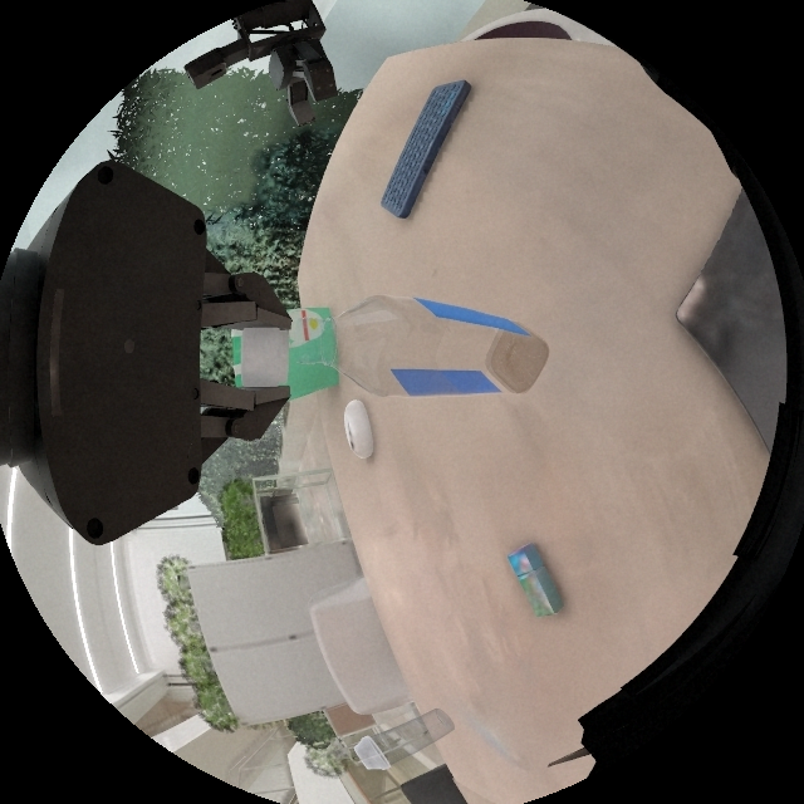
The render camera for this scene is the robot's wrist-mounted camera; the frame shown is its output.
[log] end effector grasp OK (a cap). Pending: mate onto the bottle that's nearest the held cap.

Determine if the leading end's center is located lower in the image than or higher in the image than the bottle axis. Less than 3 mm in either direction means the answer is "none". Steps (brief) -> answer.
Leading end at (286, 357), bottle at (301, 340)
Gap along the axis ≈ 8.9 mm
Pushed straight on, it lands at (301, 357)
Its miss has a component of 16.4 px toward the bottom of the picture
Scale that way ≈ 1.78 px/mm
Offset = 16.4 / 1.78 = 9.2 mm
So: Lower
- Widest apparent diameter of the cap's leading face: 53 px
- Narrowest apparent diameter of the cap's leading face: 5 px
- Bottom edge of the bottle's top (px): (300, 364)
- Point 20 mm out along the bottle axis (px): (266, 340)
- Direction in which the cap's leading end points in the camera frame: [0.88, -0.03, 0.48]
